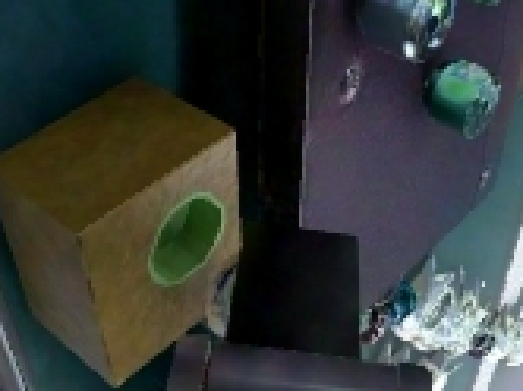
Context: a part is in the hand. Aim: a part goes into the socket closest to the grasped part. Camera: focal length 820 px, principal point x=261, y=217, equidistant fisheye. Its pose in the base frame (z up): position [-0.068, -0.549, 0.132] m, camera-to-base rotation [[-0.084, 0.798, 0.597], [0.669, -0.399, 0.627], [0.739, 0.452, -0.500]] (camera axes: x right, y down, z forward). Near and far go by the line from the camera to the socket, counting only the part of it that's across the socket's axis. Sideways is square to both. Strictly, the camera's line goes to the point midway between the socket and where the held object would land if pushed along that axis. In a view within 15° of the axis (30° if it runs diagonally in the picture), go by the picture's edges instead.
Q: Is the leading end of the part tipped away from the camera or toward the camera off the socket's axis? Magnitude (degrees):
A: Toward, 4°

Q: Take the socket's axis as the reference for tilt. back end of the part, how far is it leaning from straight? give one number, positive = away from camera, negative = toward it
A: +4°

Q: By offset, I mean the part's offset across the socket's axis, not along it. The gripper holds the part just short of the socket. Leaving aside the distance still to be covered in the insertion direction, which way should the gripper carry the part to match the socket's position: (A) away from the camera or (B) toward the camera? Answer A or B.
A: B

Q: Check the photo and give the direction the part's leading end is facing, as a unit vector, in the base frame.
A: [-0.03, -0.07, -1.00]

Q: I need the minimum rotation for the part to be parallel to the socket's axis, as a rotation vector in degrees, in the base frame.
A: [4, -2, 0]

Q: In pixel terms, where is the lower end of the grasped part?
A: x=219, y=281

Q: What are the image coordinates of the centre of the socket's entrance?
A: x=187, y=239

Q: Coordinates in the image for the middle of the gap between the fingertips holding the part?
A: x=290, y=299

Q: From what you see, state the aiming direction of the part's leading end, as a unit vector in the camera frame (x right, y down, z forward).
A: [-0.78, -0.45, 0.44]

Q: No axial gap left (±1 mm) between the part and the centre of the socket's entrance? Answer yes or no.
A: No

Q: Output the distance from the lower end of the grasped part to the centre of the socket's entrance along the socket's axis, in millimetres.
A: 10 mm

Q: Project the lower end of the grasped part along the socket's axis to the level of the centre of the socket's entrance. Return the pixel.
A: x=186, y=258
